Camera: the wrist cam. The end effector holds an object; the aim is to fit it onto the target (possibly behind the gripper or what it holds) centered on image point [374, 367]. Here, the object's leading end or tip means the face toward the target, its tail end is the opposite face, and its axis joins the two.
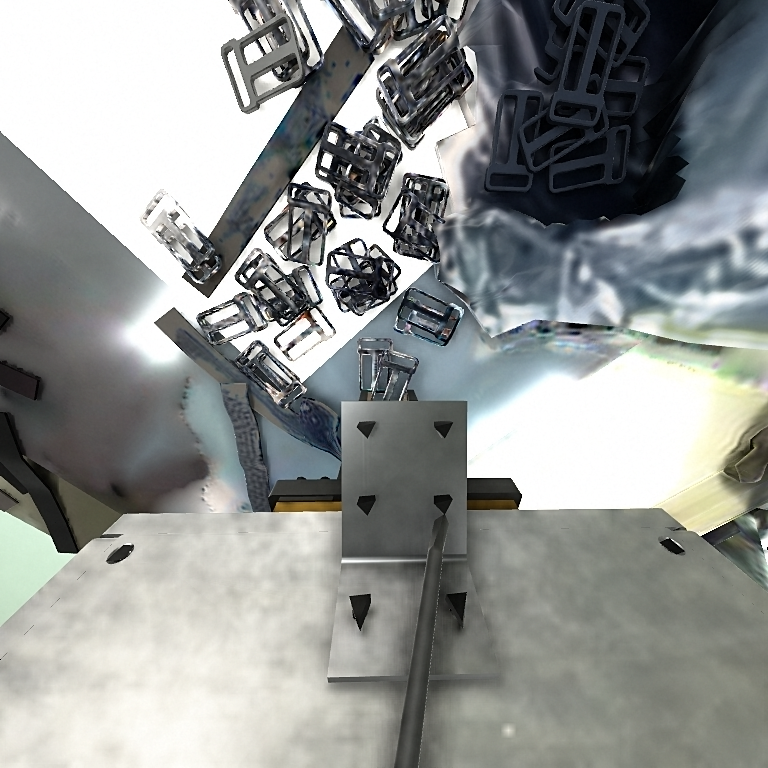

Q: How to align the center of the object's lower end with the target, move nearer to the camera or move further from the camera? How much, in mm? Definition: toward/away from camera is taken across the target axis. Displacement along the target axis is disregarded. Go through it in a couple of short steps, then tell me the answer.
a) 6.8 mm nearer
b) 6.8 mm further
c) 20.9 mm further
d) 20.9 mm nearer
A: Leading end at [392, 381], target at [374, 367]
Gap along the axis ≈ 10.4 mm
Pushed straight on, it lands at [391, 376]
Its miss has a component of 10.3 px further from the camera
Scale that way ≈ 1.52 px/mm
Offset = 10.3 / 1.52 = 6.8 mm
So: a

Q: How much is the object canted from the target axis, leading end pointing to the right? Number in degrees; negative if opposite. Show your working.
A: Leading end at [392, 381]
10 mm back along its center line: [393, 387]
If it were straight, that would be at [393, 387]
The difference has a component of 0.1 px to the left
At about 1.78 px/mm, that's 0.1 / 1.78 = 0.1 mm
Its tail end leans asin(0.1 / 10) = 1° that way, so its leading end points to the right
So: 1

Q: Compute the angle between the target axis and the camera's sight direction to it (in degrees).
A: 15°

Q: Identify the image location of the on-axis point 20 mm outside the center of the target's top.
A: [374, 376]

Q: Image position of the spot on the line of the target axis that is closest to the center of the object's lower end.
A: [374, 371]
